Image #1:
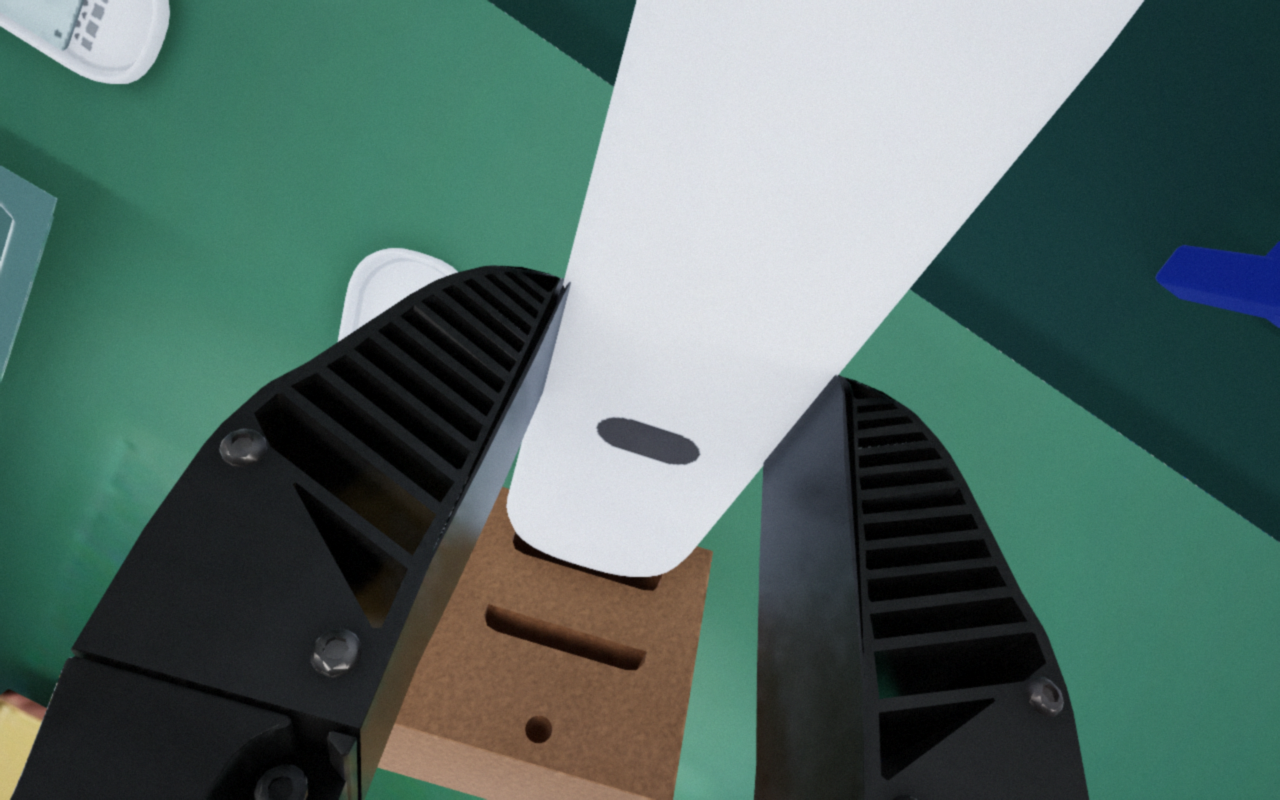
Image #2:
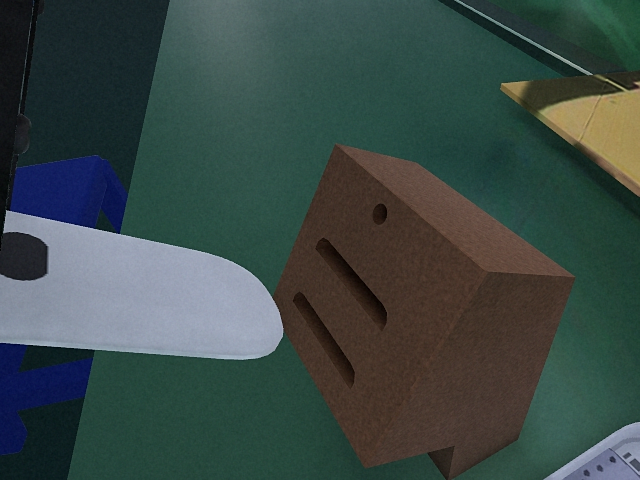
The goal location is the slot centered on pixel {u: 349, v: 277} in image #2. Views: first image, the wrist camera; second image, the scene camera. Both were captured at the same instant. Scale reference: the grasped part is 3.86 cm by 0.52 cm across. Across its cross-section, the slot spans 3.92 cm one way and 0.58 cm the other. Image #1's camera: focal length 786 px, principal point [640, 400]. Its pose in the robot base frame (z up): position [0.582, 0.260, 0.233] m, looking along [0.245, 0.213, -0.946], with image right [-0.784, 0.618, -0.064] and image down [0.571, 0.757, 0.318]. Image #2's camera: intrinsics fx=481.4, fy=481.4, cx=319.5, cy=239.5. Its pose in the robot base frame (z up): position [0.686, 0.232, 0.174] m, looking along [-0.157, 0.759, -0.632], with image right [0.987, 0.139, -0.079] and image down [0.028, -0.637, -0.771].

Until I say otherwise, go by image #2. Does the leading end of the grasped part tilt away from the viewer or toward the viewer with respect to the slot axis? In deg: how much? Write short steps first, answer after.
If it were straight, the grasped part would be seen about 60° from end-on
It's seen about 58° from end-on
Its rear end leans 60 - 58 = 2° toward the viewer, so its leading end points away from the viewer
Answer: 2 degrees away

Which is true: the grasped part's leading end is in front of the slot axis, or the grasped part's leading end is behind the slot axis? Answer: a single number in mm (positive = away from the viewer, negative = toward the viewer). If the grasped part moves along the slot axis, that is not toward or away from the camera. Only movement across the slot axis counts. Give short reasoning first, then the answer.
Image #2: leading end at [273, 306], slot at [349, 277]
Image #1: leading end at [582, 558], slot at [564, 639]
Let g be the gap along the axis, d the offset away from image #2's camera, and s the offset downward in image #2
s ≈ 8.2 mm
In image #2 it looks 19.6 mm out along the axis: 0.78 g + 0.62 d - 0.02 s = 19.6
In image #1 it looks -2.5 mm across the axis (right is positive): 0.75 d - 0.66 s = -2.5
Solving: g = 22.3 mm, d = 3.9 mm
Answer: 3.9

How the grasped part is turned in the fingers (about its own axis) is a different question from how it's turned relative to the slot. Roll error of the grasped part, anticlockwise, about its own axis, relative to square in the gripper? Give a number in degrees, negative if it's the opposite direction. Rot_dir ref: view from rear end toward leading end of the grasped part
1

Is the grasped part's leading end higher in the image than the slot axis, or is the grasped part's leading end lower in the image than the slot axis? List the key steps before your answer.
Leading end at [273, 306], slot at [349, 277]
Gap along the axis ≈ 22.2 mm
Pushed straight in, it lands at [340, 306]
Its miss has a component of 28.7 px toward the bottom of the picture
Scale that way ≈ 3.48 px/mm
Offset = 28.7 / 3.48 = 8.2 mm
Answer: lower

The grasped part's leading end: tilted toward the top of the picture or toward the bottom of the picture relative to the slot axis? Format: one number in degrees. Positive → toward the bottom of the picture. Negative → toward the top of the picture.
8

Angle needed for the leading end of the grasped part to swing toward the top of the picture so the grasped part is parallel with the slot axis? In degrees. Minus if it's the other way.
8

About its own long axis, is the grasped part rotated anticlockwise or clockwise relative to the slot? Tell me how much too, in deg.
2 degrees anticlockwise

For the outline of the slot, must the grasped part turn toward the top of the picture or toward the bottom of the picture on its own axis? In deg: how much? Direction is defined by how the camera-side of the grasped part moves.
2 degrees down

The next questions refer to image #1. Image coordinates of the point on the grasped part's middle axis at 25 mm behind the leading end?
[606, 512]

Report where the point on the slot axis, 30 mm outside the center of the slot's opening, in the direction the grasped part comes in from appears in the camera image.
[586, 579]

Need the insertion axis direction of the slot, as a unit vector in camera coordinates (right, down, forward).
[-0.22, 0.63, 0.74]

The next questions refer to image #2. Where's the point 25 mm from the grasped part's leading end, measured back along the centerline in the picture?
[184, 292]

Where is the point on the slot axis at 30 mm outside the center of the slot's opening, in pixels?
[255, 274]

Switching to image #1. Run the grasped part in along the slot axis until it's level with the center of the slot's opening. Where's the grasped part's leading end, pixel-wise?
[567, 602]
